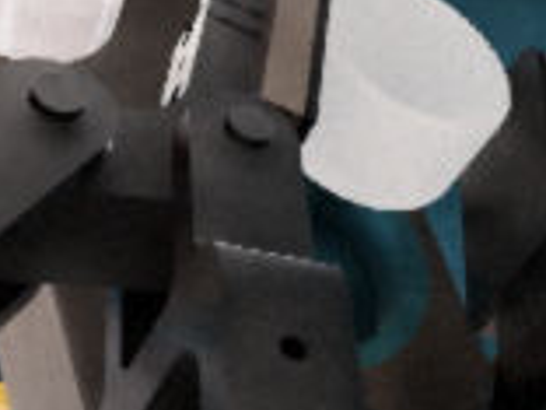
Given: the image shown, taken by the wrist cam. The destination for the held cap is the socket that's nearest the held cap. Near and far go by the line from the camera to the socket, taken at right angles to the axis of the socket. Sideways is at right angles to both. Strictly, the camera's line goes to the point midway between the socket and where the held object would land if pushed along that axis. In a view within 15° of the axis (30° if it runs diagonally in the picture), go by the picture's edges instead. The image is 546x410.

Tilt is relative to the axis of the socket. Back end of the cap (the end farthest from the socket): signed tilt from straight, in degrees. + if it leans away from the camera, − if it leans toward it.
8.3°
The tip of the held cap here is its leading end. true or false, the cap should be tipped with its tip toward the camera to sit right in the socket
false
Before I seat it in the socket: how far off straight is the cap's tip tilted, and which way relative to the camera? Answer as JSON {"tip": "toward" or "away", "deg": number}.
{"tip": "toward", "deg": 8.3}
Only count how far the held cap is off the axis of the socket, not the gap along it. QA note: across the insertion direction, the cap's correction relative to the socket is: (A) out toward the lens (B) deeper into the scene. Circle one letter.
A
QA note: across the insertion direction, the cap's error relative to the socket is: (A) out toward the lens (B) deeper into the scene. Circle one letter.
B
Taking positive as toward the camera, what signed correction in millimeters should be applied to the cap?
+3 mm
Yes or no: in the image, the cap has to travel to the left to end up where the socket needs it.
No
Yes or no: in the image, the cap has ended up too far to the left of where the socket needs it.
Yes
